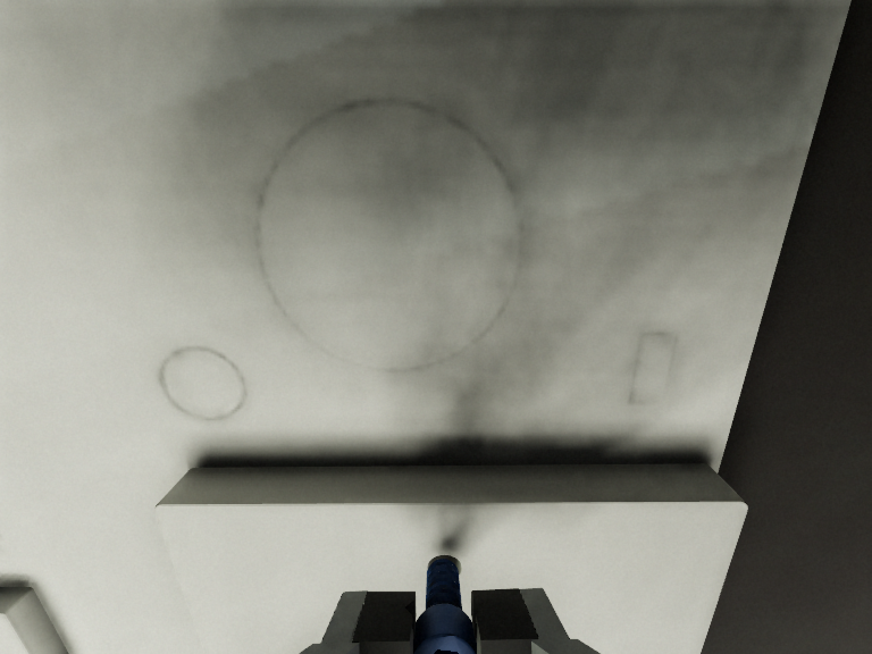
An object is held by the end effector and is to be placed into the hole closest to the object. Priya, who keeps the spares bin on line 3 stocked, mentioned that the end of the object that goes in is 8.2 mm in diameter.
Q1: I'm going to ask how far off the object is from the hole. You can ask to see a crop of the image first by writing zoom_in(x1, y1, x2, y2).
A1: zoom_in(330, 484, 500, 654)
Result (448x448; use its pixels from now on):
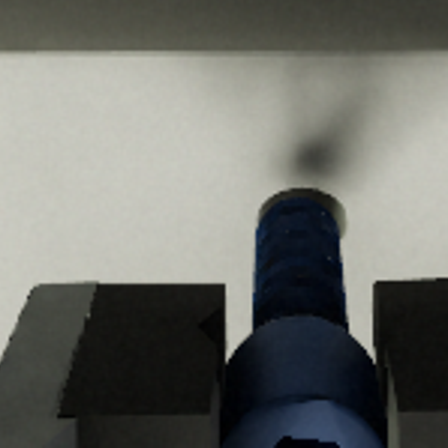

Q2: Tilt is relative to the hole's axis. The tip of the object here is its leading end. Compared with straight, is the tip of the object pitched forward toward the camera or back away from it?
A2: The tip is pitched back away from the camera.

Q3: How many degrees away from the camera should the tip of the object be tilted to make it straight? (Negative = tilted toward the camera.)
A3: -23°

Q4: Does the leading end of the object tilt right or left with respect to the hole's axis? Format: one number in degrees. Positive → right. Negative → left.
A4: 0

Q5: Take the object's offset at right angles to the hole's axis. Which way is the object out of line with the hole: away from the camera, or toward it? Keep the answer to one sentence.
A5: It is out of line toward the camera.

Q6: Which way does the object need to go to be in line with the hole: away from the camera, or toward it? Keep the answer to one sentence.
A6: It needs to go away from the camera.

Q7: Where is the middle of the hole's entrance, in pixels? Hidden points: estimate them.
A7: [302, 223]

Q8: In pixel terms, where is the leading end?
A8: [297, 237]

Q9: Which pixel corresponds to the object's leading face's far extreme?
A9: [297, 281]

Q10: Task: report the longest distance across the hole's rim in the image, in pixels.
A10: 89 px

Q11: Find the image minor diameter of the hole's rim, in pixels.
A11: 64 px

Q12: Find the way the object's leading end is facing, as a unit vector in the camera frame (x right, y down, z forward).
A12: [0.01, 0.06, 1.00]

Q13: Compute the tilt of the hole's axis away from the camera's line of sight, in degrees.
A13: 53°

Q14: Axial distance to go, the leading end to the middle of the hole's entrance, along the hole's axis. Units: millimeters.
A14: 4.5 mm

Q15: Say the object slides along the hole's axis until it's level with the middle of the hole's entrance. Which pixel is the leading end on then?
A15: [297, 194]
